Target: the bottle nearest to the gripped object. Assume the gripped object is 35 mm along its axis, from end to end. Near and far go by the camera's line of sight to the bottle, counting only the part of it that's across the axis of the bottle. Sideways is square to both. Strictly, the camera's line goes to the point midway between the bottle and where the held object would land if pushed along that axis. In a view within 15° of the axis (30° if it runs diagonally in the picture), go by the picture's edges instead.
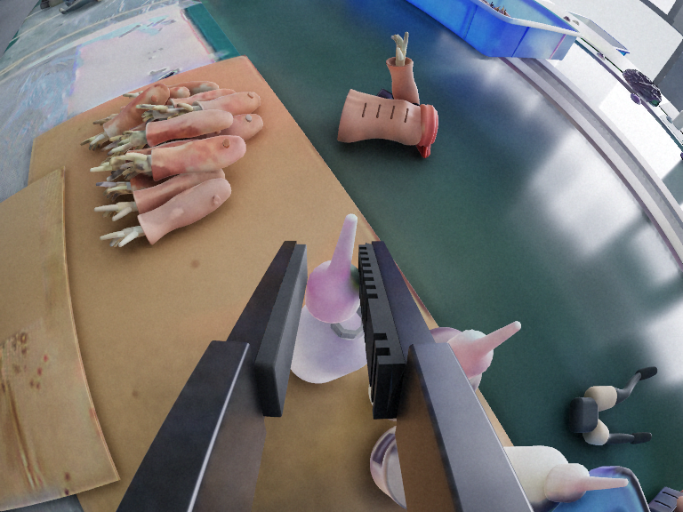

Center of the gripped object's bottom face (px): (331, 301)
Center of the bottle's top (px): (350, 316)
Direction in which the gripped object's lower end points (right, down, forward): [-0.14, 0.66, 0.74]
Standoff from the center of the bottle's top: 9 mm
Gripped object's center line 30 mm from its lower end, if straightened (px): (345, 256)

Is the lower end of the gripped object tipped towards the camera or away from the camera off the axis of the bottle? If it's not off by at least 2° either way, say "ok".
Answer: Towards

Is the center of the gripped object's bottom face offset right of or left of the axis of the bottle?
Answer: Left

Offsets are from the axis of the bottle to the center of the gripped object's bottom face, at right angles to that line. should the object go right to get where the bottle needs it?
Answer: yes
